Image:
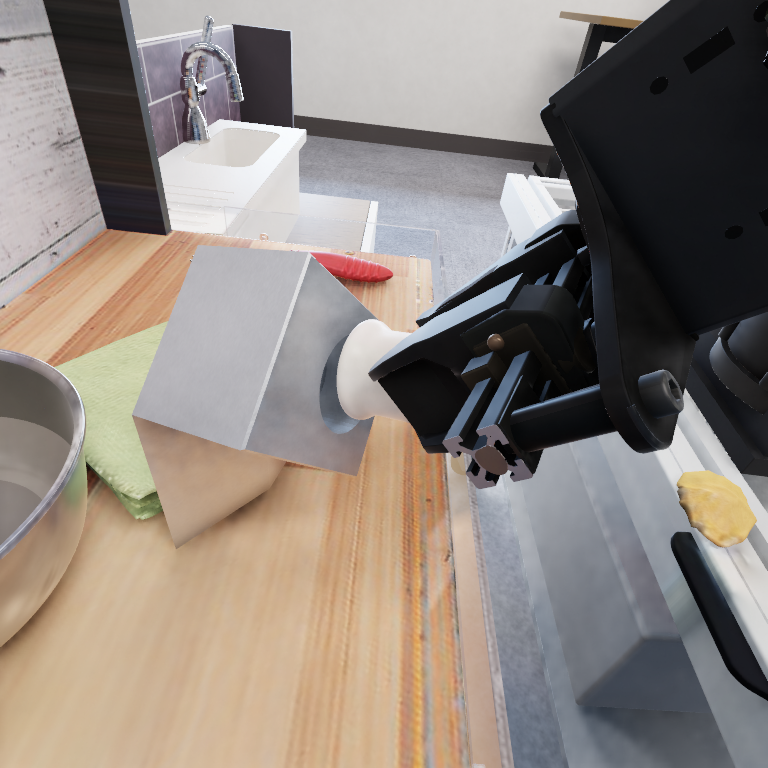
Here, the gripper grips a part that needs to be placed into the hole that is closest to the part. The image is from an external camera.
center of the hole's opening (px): [349, 384]
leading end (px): [363, 369]
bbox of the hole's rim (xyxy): [319, 333, 375, 433]
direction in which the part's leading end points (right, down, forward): [-0.87, -0.18, 0.45]
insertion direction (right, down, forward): [-0.87, -0.18, 0.46]
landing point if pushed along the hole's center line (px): [352, 367]
